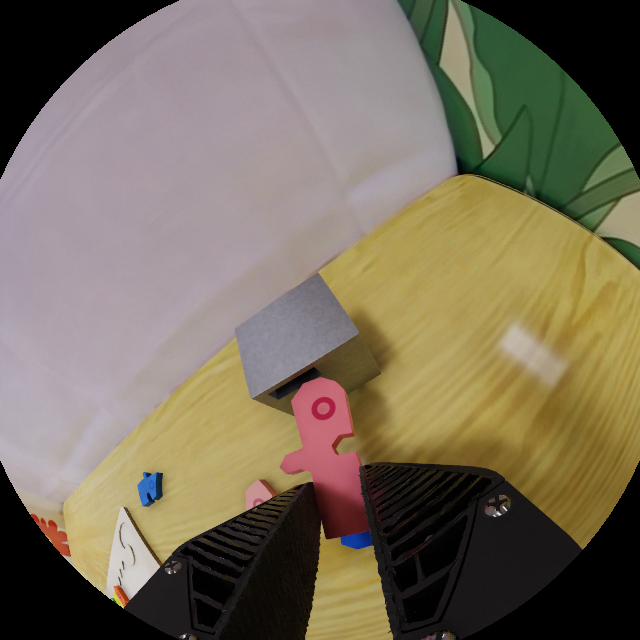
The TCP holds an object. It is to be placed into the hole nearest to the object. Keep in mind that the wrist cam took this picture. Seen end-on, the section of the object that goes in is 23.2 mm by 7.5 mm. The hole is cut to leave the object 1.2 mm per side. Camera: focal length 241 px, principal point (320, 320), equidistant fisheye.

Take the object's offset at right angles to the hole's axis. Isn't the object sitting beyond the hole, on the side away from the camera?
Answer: No
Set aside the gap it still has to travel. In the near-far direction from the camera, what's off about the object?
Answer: It's too near the camera.
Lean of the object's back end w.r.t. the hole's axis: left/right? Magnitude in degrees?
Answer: 10 degrees left
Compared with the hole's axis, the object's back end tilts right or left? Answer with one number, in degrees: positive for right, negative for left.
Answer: -10
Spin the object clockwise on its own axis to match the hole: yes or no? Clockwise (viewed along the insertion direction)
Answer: No
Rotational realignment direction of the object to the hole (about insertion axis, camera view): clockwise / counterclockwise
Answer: counterclockwise
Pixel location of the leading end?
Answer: (315, 382)
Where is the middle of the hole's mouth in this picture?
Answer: (295, 384)
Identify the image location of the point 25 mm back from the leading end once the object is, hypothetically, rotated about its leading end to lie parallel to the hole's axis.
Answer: (338, 432)
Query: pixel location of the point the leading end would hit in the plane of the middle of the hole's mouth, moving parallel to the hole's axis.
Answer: (311, 375)
